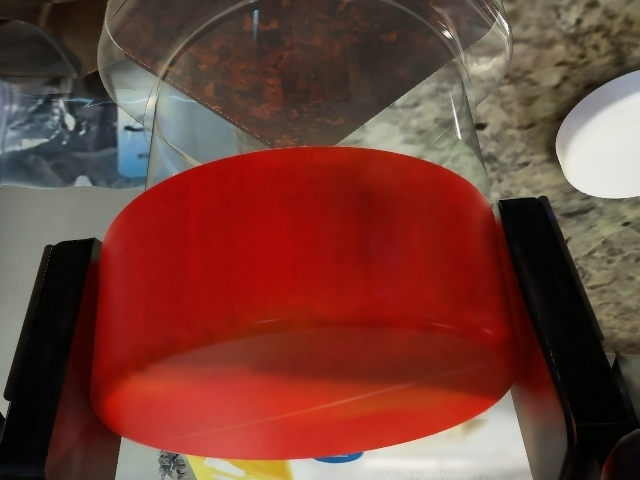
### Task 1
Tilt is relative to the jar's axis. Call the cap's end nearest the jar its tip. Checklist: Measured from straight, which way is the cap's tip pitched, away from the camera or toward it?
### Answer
The tip is pitched 6° toward the camera.
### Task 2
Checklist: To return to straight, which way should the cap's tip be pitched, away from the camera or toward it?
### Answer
The tip should be pitched 6° away from the camera.
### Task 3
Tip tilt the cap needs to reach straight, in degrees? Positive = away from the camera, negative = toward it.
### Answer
+6°
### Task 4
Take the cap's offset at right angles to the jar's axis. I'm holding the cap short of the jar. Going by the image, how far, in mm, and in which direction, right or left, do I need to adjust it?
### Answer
3 mm, right
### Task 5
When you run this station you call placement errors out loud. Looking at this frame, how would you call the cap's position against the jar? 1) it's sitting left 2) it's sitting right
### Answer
1
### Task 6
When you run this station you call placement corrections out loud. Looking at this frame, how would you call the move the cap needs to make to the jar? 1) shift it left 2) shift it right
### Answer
2
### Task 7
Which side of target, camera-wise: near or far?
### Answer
Far.
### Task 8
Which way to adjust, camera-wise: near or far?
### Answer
Near.
